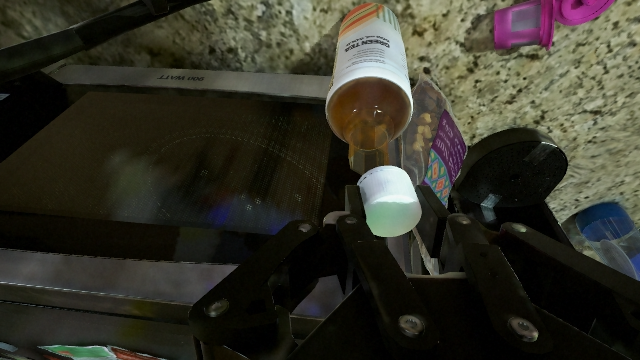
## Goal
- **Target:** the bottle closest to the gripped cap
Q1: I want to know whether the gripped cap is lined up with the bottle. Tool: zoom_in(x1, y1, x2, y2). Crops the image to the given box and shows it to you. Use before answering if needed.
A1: zoom_in(300, 140, 430, 270)
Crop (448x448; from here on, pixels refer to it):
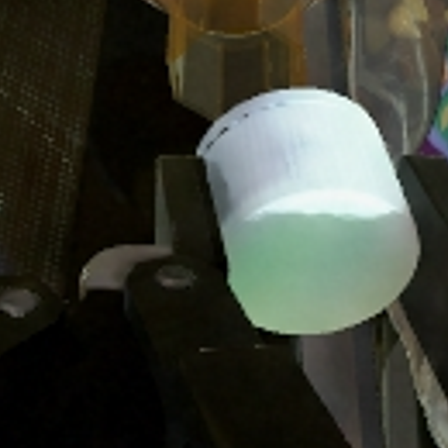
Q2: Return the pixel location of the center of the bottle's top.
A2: x=237, y=74
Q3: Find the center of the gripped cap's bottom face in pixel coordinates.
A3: x=286, y=163
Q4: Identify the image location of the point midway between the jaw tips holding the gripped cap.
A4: x=292, y=210
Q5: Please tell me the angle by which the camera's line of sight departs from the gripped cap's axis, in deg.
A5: 42 degrees
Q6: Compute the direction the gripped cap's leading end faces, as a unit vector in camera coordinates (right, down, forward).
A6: [0.03, -0.64, 0.77]
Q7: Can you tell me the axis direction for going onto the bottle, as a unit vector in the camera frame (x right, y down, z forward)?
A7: [0.11, -0.71, 0.70]
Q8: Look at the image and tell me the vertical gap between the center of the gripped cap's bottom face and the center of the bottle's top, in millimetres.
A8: 22 mm
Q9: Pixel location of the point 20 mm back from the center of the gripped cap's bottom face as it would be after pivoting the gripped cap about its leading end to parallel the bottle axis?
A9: x=291, y=260
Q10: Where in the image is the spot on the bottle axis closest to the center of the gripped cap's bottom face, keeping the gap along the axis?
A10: x=238, y=165
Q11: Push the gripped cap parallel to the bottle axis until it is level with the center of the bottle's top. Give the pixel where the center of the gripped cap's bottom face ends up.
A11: x=282, y=72
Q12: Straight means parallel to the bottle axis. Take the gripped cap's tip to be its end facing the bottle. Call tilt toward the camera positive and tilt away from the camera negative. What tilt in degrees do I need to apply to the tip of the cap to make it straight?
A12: +5°
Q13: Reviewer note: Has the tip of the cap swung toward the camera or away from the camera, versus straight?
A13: The tip has swung 5° away from the camera.
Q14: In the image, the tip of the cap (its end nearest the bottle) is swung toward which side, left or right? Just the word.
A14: left
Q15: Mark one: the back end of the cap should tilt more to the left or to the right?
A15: left
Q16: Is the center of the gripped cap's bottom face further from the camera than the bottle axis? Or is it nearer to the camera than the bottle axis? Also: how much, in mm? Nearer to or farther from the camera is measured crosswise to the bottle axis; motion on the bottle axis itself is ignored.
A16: 0 mm
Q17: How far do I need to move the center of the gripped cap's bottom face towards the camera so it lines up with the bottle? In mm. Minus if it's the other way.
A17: 0
